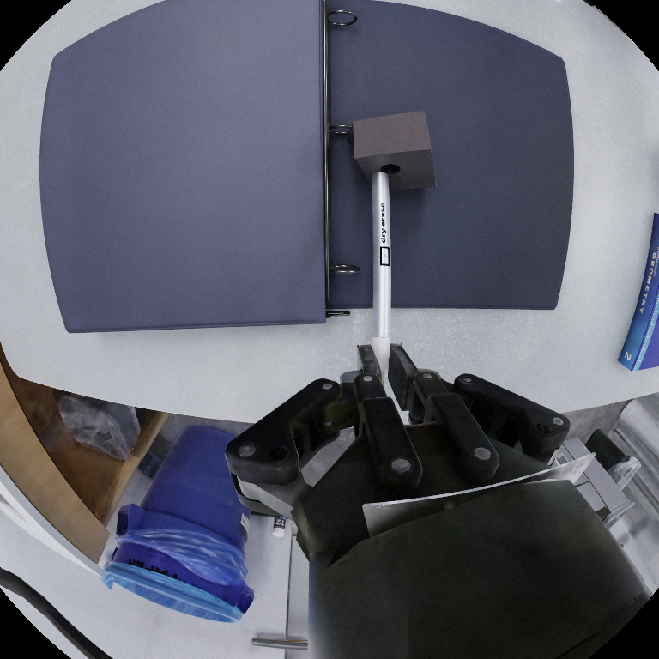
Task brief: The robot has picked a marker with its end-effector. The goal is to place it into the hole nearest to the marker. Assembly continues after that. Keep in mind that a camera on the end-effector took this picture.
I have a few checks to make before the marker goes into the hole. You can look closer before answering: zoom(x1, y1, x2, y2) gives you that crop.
zoom(340, 140, 440, 240)
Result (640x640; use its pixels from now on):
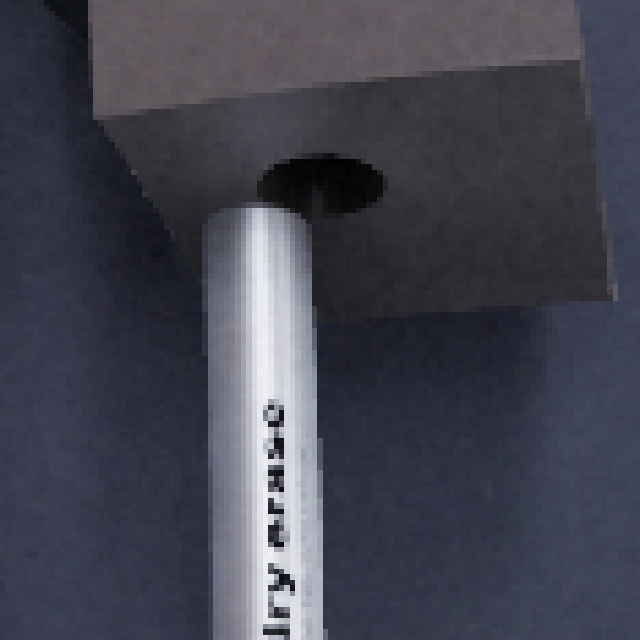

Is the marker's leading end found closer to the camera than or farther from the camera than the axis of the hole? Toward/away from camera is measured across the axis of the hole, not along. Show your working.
Leading end at [255, 223], hole at [321, 187]
Gap along the axis ≈ 0.8 mm
Pushed straight in, it lands at [255, 217]
Its miss has a component of 27.8 px farther from the camera
Scale that way ≈ 4.91 px/mm
Offset = 27.8 / 4.91 = 5.7 mm
Answer: Farther

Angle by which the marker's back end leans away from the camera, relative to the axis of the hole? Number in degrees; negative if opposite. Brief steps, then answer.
Leading end at [255, 223]
30 mm back along its center line: [265, 505]
If it were straight, that would be at [271, 502]
The difference has a component of 2.8 px farther from the camera
At about 3.63 px/mm, that's 2.8 / 3.63 = 0.8 mm
Its back end leans asin(0.8 / 30) = 2° that way, so its leading end points closer to the camera
Answer: +2

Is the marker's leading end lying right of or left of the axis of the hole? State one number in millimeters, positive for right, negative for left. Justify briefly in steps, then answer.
Leading end at [255, 223], hole at [321, 187]
Gap along the axis ≈ 0.8 mm
Pushed straight in, it lands at [255, 217]
Its miss has a component of 68.3 px left
Scale that way ≈ 10.41 px/mm
Offset = 68.3 / 10.41 = 6.6 mm
Answer: -6.6

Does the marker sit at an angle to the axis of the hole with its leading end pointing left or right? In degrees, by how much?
1° right
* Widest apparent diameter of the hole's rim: 130 px
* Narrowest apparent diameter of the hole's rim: 62 px
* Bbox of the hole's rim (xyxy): [256, 155, 386, 217]
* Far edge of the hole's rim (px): [322, 217]
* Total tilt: 2°
